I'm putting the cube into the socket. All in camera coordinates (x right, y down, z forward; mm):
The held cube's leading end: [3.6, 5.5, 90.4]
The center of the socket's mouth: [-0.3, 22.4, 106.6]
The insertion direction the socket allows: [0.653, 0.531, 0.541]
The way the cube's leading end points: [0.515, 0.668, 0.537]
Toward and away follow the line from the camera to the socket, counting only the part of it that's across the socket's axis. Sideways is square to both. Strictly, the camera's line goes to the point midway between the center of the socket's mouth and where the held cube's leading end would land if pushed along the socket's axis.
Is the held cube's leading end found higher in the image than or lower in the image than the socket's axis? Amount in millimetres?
higher, 14.2 mm

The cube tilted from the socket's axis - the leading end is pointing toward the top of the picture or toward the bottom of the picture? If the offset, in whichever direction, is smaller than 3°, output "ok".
down

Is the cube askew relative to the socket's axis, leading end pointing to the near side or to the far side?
far side

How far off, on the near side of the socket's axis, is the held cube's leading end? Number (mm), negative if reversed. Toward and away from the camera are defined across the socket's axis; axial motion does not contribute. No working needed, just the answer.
11.3
